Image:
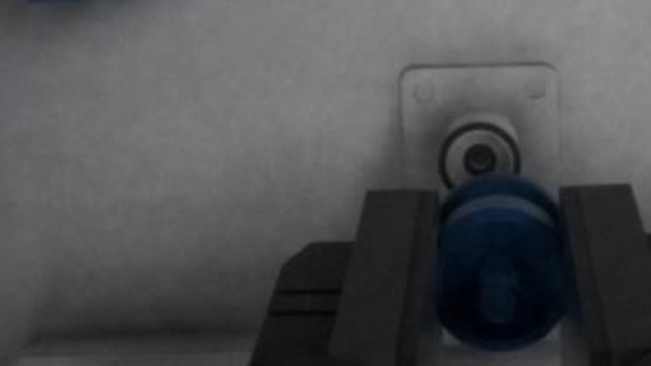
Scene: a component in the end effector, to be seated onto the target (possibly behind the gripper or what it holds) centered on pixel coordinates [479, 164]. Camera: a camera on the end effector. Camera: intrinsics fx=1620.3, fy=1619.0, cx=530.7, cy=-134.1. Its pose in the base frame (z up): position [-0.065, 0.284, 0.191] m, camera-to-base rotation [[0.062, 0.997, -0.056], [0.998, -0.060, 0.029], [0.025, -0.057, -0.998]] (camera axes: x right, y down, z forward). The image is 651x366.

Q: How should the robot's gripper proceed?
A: Swing the component's tail end 3.9° up in the image, pivoting on its leading end. Shift the component 1.8 mm left and 7.6 mm up in the image. Then guide it straight on.

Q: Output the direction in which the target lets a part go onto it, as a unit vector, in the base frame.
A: [0.00, 0.00, -1.00]

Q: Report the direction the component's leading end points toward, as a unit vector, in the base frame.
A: [-0.07, 0.00, -1.00]

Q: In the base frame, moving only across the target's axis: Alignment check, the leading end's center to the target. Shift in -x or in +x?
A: -x

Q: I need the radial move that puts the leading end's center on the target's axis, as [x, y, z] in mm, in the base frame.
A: [-7.7, -1.4, 0.0]
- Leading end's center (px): (497, 241)
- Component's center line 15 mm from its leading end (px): (498, 280)
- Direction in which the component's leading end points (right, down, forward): [-0.03, -0.01, 1.00]

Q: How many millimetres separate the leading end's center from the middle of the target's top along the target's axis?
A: Unclear when looking along the axis: probably 0 to 14 mm. A look from the side would help.
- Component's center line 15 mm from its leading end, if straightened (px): (498, 269)
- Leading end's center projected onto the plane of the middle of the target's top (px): (497, 239)
